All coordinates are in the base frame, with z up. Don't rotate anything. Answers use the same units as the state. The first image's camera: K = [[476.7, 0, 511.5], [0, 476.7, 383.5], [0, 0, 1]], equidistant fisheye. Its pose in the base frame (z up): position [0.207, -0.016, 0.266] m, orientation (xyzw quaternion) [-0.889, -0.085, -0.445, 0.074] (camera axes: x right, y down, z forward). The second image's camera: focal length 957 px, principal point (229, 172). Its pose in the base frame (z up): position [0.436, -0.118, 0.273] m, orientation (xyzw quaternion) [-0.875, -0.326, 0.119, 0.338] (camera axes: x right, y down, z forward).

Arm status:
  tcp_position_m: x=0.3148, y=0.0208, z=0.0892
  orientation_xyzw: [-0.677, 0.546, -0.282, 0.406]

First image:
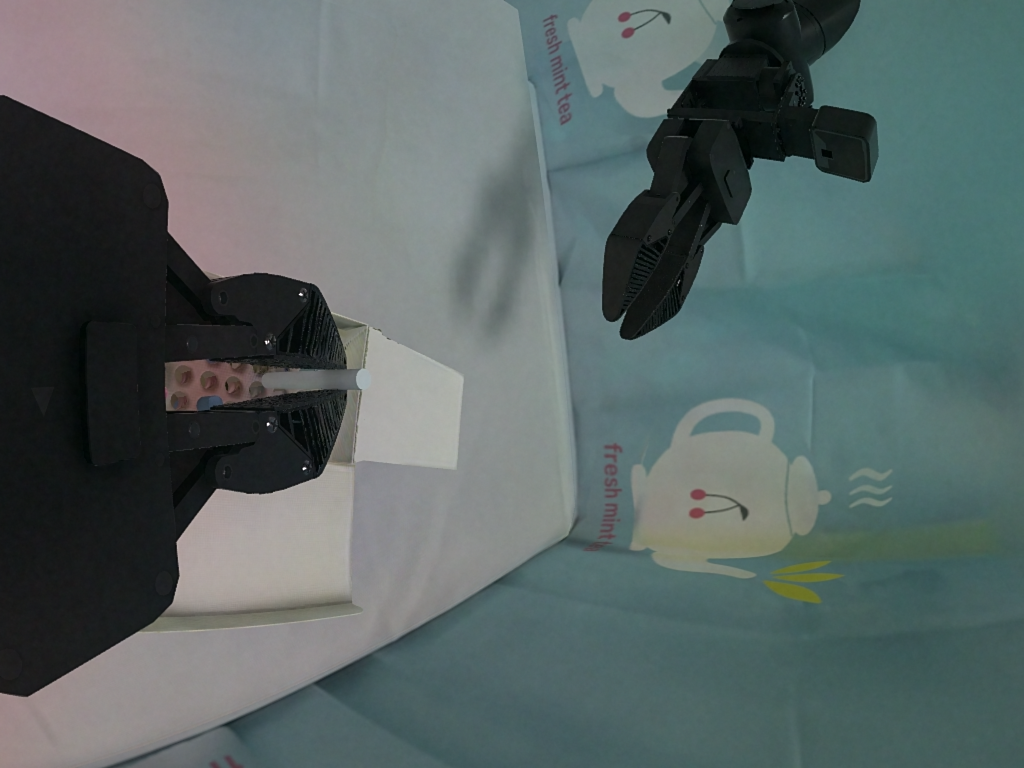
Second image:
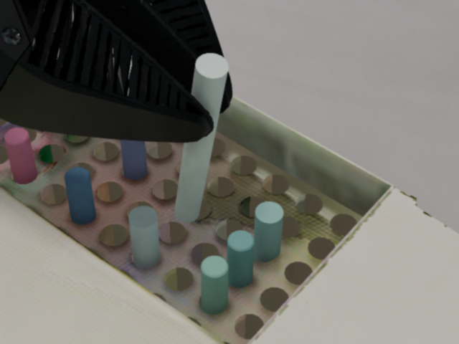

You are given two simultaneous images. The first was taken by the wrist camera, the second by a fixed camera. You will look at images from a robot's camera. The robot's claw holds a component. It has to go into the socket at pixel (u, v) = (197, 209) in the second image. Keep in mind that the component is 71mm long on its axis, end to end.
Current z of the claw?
0.0892

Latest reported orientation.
[-0.677, 0.546, -0.282, 0.406]

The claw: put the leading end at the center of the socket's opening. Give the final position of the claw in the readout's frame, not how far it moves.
x=0.3123, y=0.0283, z=0.0822
